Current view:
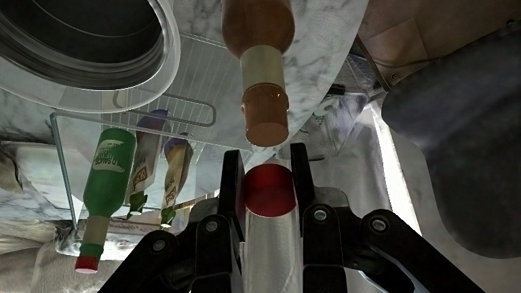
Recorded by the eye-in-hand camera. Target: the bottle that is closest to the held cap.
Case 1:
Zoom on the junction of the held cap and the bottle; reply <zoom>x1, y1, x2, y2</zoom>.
<zoom>170, 90, 310, 230</zoom>
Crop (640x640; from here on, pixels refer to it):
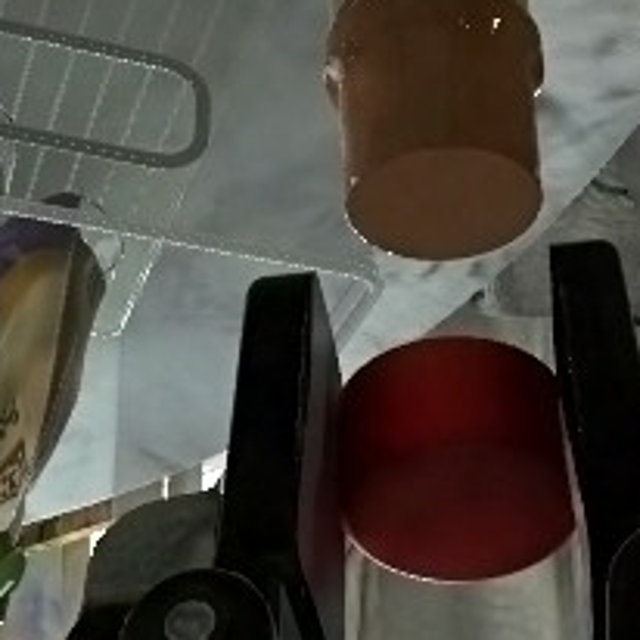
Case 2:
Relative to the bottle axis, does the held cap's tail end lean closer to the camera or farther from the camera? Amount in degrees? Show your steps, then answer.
If it were straight, the held cap would be seen about 63° from end-on
It's seen about 51° from end-on
Its tail end leans 63 - 51 = 12° closer to the camera, so its leading end points farther from the camera
So: 12° closer
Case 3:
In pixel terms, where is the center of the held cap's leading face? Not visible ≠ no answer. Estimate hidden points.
[452, 417]
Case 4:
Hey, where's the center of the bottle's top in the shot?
[443, 207]
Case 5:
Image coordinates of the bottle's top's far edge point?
[446, 262]
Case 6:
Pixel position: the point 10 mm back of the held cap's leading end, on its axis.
[454, 497]
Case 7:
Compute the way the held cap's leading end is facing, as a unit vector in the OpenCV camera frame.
[-0.01, -0.71, 0.70]
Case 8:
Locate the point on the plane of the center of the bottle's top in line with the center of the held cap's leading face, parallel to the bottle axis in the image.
[441, 205]
